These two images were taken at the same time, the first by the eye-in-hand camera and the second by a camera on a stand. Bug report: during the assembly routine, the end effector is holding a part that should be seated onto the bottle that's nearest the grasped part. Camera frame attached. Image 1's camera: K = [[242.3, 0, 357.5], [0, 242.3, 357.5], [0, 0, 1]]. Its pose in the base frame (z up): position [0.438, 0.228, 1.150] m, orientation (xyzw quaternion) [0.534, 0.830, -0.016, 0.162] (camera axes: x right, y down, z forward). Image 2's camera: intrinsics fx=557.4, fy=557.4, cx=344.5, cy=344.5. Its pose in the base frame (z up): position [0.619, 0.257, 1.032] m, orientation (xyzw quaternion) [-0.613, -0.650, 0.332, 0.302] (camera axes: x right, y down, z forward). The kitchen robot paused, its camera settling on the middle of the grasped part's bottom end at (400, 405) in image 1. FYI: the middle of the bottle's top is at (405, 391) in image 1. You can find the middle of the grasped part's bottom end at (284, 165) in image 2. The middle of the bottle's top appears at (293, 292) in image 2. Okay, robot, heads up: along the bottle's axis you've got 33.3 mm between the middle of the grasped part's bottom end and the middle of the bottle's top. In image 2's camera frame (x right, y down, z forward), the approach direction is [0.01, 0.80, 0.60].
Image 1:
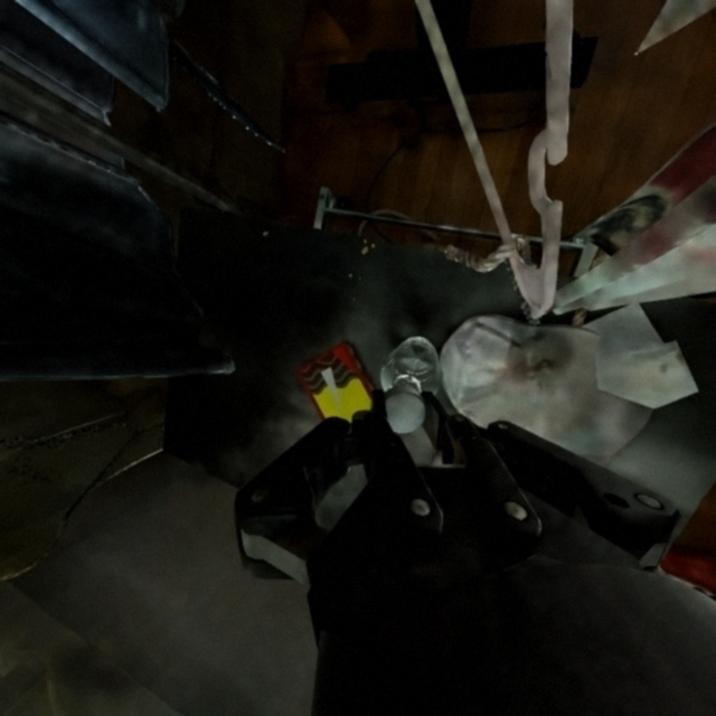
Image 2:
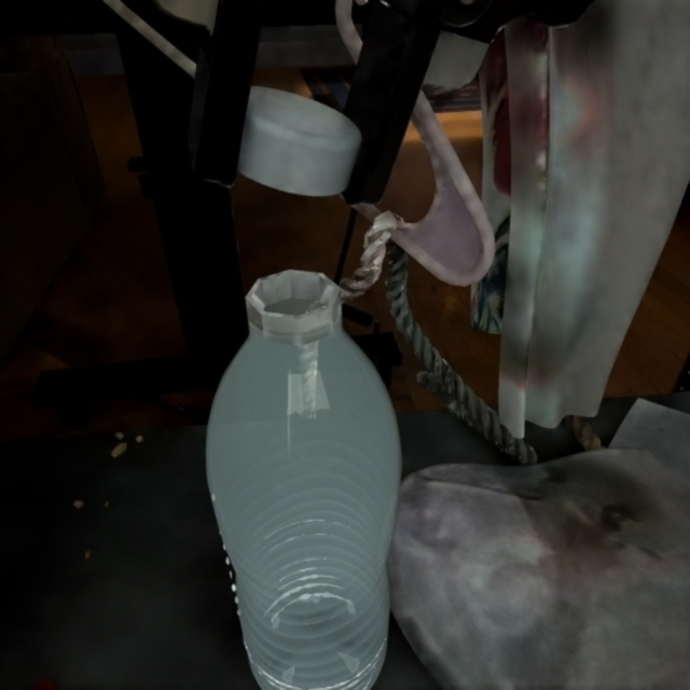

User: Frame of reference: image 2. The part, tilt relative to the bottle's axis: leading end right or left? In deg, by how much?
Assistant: 18 degrees left
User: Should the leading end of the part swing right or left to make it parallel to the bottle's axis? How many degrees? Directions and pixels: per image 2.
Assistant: 18 degrees right
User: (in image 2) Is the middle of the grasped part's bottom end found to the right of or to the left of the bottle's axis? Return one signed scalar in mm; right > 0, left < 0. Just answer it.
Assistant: 0
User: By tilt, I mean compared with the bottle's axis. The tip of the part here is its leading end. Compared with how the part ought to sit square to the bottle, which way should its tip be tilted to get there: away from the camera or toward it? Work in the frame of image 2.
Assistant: Toward it
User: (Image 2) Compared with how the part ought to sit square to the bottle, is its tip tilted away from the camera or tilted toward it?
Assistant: Away from the camera
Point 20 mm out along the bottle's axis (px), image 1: (402, 398)
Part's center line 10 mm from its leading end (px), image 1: (403, 412)
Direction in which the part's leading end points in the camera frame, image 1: [-0.01, -0.26, 0.96]
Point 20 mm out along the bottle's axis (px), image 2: (287, 220)
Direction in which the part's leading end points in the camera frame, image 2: [-0.30, 0.76, 0.58]
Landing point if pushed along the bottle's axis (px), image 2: (294, 292)
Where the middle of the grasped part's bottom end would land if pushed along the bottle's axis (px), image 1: (405, 391)
